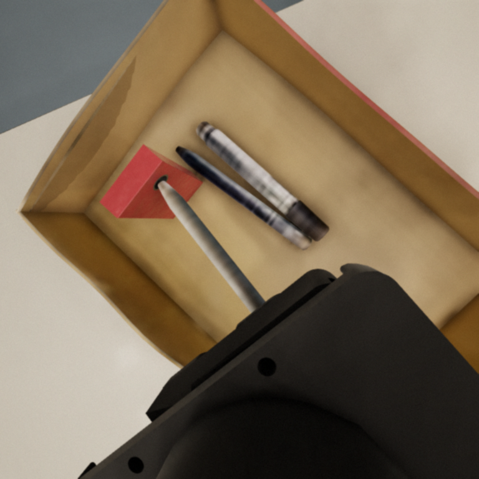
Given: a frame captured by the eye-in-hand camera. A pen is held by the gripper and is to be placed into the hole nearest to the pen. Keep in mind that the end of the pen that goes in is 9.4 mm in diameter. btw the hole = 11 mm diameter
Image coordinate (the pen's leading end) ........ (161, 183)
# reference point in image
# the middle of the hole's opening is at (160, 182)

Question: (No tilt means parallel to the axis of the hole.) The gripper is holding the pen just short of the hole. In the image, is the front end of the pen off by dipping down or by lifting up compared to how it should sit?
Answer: up
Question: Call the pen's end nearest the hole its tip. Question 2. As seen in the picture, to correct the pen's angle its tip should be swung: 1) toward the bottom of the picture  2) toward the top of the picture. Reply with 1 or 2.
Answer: 1
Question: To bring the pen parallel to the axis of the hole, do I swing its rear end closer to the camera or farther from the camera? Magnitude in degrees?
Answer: 7° farther
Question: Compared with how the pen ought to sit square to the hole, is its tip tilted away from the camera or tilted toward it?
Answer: Away from the camera
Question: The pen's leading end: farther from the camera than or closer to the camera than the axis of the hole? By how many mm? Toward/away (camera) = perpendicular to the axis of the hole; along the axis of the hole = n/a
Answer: 4 mm closer
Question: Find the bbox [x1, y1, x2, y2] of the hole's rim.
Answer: [154, 176, 166, 188]
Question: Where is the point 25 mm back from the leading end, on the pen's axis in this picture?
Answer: (183, 212)
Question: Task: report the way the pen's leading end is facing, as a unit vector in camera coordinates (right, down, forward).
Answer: [-0.62, -0.76, 0.18]
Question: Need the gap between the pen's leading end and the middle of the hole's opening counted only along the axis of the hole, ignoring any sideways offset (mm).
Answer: 3
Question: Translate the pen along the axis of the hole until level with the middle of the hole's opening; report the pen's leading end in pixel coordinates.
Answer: (158, 181)
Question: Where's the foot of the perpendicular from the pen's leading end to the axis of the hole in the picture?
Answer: (163, 185)
